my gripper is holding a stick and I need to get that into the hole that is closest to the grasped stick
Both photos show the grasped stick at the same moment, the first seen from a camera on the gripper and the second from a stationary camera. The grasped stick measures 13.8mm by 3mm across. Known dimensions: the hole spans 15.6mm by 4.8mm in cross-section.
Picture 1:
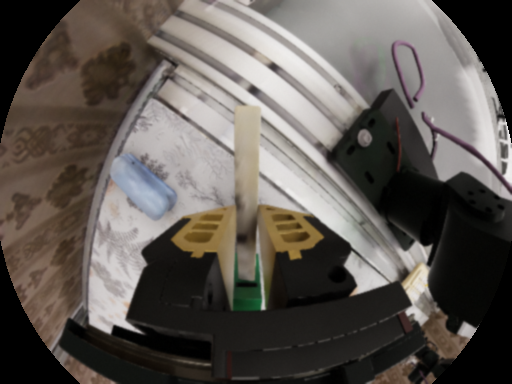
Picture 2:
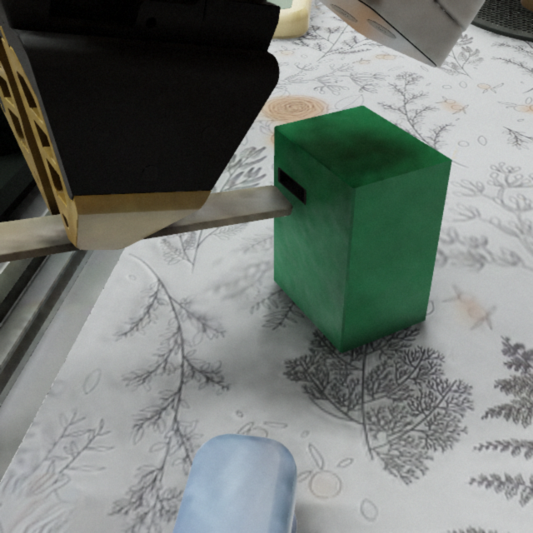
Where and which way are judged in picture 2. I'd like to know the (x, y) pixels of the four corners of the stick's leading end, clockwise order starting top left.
[275, 184], [295, 207], [293, 215], [273, 191]
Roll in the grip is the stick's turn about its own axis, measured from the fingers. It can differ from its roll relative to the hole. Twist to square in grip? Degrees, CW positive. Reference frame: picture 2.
-10°
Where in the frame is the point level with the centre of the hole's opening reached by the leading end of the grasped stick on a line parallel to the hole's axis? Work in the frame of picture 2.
[291, 197]
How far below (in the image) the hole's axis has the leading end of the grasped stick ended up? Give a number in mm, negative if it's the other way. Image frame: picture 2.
3.6
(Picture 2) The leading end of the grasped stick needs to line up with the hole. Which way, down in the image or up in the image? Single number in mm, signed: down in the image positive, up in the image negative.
-3.6
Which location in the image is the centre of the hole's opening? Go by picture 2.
[291, 185]
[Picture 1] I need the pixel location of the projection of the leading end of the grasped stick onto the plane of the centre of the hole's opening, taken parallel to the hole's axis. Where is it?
[246, 281]
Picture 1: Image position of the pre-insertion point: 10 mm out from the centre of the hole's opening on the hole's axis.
[246, 276]
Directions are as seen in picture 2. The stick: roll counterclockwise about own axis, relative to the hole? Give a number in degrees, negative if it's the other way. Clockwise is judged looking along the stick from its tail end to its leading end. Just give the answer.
-9
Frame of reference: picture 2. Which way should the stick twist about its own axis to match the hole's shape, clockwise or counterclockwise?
Counterclockwise
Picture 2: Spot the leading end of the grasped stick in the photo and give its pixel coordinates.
[284, 199]
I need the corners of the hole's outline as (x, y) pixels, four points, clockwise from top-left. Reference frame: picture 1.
[237, 282], [255, 283], [255, 286], [237, 286]
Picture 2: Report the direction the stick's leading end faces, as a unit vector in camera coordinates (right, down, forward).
[0.86, -0.17, 0.48]
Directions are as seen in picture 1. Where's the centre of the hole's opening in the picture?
[246, 284]
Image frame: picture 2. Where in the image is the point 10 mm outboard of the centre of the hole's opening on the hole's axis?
[264, 193]
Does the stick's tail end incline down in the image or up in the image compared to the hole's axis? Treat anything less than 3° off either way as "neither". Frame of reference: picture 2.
Up
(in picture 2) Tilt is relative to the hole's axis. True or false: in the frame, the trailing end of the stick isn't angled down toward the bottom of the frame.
True
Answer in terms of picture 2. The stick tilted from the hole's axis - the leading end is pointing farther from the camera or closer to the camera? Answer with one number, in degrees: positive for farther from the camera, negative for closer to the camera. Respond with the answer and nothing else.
6
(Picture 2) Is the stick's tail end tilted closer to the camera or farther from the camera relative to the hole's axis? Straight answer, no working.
Closer
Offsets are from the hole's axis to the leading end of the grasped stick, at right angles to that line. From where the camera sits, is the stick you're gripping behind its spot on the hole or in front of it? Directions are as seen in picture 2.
Behind
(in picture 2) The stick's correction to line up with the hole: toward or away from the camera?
Toward
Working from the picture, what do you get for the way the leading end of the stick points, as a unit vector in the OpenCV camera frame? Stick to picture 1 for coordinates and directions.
[-0.03, 0.91, 0.42]
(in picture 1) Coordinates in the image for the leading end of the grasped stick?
[246, 279]
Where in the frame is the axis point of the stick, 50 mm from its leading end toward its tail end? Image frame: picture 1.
[246, 234]
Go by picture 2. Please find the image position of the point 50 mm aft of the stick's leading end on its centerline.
[141, 220]
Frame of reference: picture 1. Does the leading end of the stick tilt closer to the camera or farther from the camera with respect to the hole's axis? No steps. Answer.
Farther
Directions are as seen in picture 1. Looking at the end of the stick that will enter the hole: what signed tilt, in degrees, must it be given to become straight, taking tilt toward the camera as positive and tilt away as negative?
8°
